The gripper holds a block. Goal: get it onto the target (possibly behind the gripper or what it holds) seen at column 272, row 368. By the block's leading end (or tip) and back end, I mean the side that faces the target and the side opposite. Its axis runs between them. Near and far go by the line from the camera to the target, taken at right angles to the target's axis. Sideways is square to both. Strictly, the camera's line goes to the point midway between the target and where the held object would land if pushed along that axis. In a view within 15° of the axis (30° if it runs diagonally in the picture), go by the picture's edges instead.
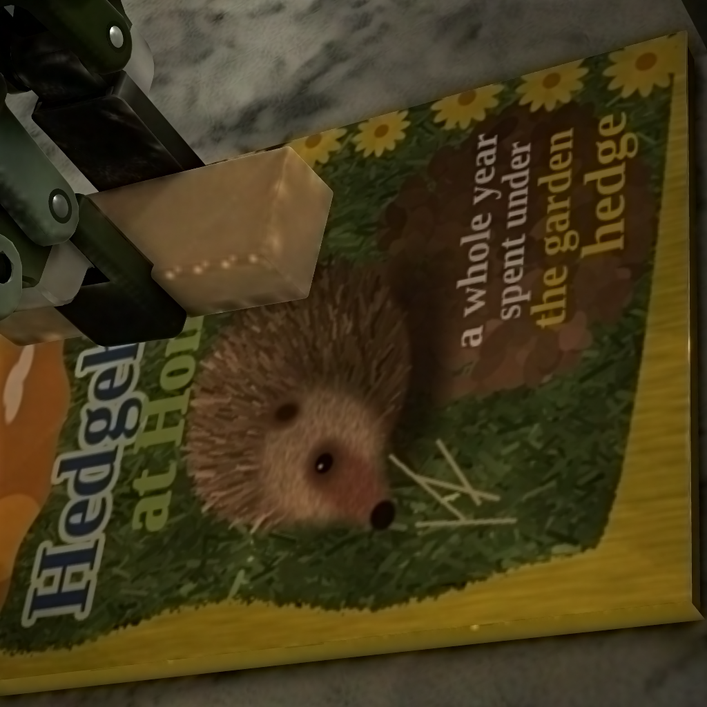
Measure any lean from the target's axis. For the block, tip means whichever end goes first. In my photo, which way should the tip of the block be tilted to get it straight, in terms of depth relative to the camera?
Away from the camera
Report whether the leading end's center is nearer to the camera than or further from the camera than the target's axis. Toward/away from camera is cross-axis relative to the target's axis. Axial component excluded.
Further
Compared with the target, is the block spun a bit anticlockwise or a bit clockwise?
clockwise
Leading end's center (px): (170, 274)
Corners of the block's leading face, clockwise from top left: (53, 252), (337, 191), (309, 300), (17, 350)
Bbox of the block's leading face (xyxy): [17, 191, 337, 350]
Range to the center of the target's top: 33.5 cm
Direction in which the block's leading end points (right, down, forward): [0.53, 0.51, 0.68]
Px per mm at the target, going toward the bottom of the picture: 4.7
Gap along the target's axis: 35.6 mm
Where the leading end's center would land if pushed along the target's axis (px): (262, 364)
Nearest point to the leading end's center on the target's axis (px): (181, 278)
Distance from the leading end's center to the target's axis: 3.4 mm
